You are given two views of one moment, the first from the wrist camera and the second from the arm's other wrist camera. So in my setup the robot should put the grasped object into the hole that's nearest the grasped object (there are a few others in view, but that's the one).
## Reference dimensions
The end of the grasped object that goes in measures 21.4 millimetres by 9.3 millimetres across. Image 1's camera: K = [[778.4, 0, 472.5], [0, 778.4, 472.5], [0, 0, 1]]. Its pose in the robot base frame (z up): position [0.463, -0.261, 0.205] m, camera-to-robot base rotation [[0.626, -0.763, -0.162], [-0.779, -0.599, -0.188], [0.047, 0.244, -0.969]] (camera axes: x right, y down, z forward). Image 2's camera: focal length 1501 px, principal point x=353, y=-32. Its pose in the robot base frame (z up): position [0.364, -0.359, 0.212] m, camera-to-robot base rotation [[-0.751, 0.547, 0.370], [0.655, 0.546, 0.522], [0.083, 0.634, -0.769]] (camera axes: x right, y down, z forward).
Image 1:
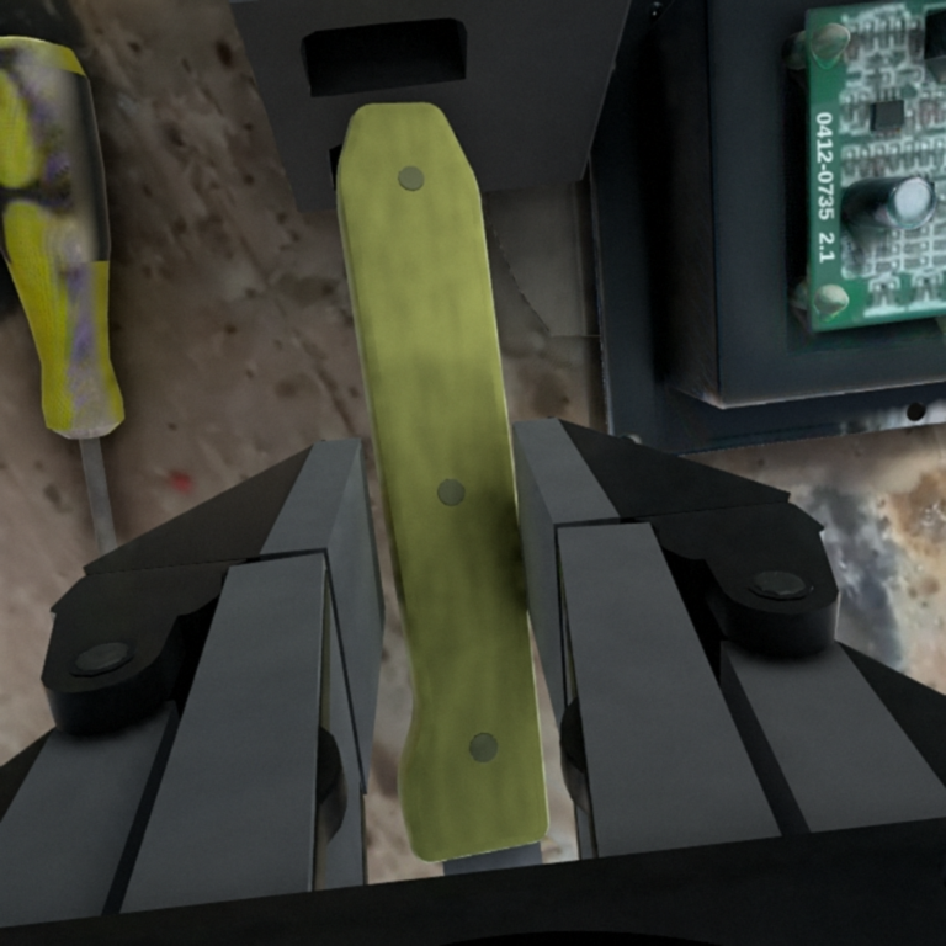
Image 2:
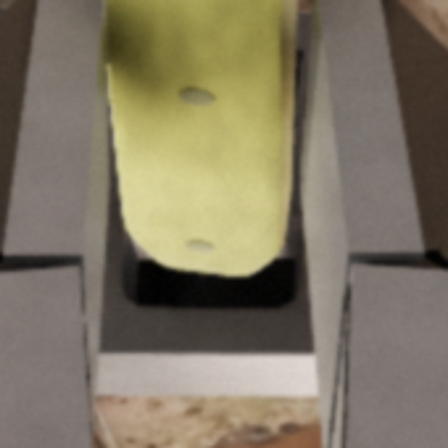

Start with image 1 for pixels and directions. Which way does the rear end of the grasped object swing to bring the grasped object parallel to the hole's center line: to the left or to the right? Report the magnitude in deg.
1° right
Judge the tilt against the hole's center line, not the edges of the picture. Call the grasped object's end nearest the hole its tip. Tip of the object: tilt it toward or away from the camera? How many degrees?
Away, 7°
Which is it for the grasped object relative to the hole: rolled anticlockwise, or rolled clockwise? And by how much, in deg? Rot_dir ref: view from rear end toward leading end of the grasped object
7° clockwise
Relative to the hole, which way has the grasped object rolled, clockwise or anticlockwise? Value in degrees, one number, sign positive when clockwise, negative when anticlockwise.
7
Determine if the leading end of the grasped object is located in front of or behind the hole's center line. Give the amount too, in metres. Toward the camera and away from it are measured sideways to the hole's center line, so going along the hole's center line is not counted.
0.0002 m in front
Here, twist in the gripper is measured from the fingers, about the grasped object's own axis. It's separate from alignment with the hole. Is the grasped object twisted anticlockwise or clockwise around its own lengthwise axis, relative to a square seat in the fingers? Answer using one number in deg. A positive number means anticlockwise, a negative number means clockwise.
-9
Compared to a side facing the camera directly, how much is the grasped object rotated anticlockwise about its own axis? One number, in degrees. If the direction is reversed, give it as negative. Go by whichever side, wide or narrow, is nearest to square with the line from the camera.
-8
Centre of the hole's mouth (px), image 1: x=385, y=57
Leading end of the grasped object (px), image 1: x=395, y=114
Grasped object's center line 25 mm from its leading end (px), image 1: x=415, y=268
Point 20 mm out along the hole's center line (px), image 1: x=401, y=167
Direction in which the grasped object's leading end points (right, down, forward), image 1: [-0.13, -0.99, 0.11]
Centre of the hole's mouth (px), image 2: x=212, y=261
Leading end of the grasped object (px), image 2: x=209, y=246
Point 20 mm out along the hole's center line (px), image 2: x=209, y=230
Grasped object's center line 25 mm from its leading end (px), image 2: x=208, y=178
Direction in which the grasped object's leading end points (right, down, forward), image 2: [-0.08, 0.50, 0.86]
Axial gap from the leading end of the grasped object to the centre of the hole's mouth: 0.0107 m
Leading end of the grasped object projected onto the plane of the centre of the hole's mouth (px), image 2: x=210, y=262
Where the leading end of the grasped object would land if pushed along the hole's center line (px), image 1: x=387, y=56
